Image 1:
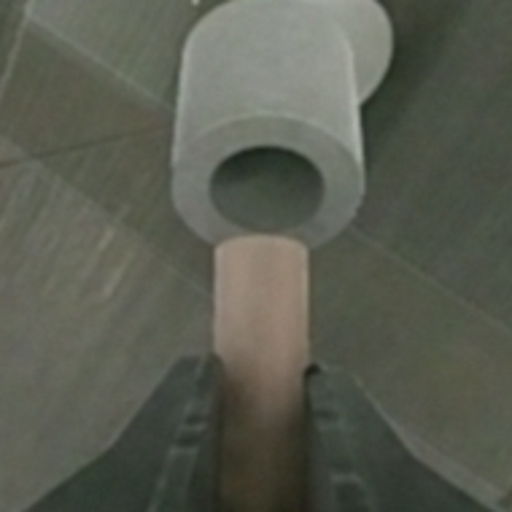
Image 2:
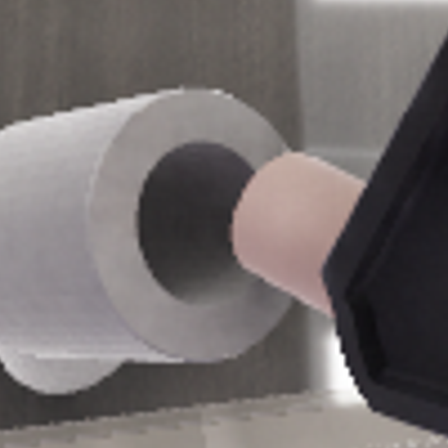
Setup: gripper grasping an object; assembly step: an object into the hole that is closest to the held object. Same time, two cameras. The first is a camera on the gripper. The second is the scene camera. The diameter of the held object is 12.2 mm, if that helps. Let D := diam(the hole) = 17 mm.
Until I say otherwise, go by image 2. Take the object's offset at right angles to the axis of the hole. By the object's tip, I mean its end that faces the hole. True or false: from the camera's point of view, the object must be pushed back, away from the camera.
True
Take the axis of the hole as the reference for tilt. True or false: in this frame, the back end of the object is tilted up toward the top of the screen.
False
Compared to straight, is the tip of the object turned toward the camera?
Yes
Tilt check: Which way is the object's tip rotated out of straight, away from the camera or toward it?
The tip is rotated 6° toward the camera.
